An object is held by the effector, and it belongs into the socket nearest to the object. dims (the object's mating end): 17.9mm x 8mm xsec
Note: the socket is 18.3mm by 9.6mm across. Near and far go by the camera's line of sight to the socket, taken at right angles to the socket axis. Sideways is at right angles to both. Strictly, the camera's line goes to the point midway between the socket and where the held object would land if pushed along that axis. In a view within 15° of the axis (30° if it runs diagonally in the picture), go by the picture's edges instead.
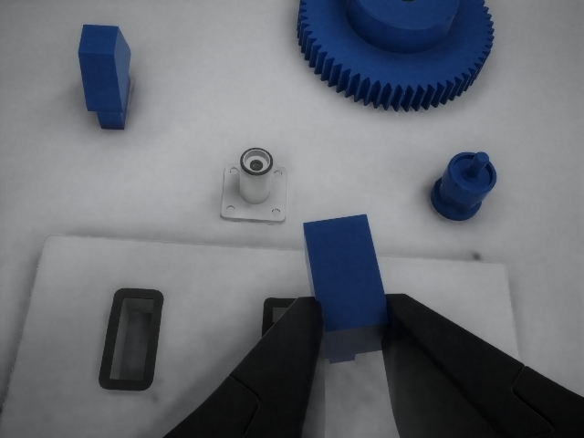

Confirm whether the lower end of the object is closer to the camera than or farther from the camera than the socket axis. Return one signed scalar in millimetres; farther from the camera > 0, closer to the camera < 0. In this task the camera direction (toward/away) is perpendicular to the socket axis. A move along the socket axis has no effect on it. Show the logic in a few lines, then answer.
Bottom at (340, 320), socket at (292, 345)
Gap along the axis ≈ 13.3 mm
Pushed straight in, it lands at (331, 338)
Its miss has a component of 21.4 px farther from the camera
Scale that way ≈ 4.13 px/mm
Offset = 21.4 / 4.13 = 5.2 mm
Answer: 5.2

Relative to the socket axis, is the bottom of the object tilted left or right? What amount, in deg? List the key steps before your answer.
Bottom at (340, 320)
20 mm back along its center line: (344, 286)
If it were straight, that would be at (357, 286)
The difference has a component of 12.7 px left
At about 5.4 px/mm, that's 12.7 / 5.4 = 2.4 mm
Its top leans asin(2.4 / 20) = 7° that way, so its bottom points right
Answer: right, 7 degrees

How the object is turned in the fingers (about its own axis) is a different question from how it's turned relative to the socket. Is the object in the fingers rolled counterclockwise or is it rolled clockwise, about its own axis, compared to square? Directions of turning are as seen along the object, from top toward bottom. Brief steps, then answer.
Across its bottom, its midline runs from (322, 323) to (358, 318)
Square in the fingers, that would run from (322, 321) to (359, 319)
So it's rolled about 6° counterclockwise
Answer: counterclockwise

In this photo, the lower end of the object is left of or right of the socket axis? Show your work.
Bottom at (340, 320), socket at (292, 345)
Gap along the axis ≈ 13.3 mm
Pushed straight in, it lands at (331, 338)
Its miss has a component of 34.3 px right
Scale that way ≈ 4.3 px/mm
Offset = 34.3 / 4.3 = 8.0 mm
Answer: right

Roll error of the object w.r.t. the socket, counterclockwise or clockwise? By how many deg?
counterclockwise, 8 degrees

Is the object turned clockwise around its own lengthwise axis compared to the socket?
no

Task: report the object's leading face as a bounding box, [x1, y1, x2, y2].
[316, 282, 363, 363]

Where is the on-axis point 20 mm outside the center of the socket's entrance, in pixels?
(300, 317)

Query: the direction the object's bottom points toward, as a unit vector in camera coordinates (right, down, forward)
[0.04, 0.47, 0.88]

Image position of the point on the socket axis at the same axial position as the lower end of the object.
(297, 327)
